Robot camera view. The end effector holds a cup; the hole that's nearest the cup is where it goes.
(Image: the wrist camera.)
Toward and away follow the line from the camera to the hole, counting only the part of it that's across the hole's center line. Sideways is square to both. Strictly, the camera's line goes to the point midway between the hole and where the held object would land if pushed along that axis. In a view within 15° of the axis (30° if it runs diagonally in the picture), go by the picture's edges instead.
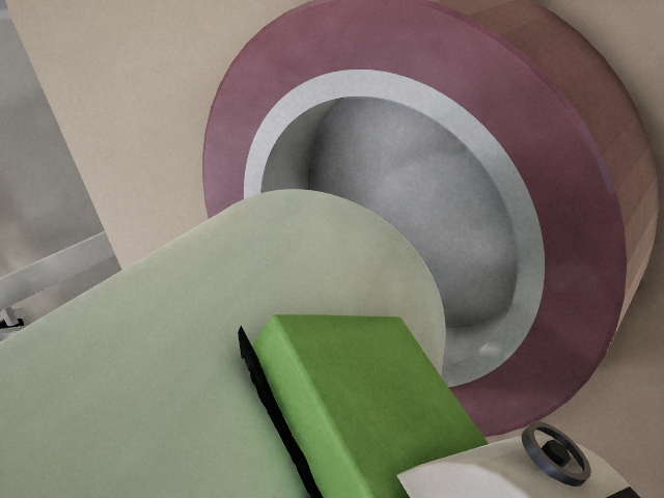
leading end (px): [311, 315]
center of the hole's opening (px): [374, 242]
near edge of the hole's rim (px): [477, 158]
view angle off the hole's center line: 40°
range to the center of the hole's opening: 16.3 cm
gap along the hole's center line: 18.6 mm
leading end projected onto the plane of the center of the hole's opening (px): [351, 282]

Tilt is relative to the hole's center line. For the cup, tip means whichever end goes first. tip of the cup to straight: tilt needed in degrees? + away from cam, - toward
-15°

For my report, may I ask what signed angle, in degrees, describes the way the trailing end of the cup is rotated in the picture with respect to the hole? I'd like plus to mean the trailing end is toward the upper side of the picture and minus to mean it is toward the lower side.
-10°

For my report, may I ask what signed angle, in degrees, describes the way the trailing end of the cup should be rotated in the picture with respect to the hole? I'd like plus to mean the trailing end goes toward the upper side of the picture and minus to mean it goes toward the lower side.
+10°

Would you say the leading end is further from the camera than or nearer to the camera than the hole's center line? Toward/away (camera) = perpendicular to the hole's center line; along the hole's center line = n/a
further

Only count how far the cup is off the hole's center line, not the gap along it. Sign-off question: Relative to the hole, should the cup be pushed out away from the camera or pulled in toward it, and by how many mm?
In toward the camera, 14.5 mm
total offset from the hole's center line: 15.2 mm
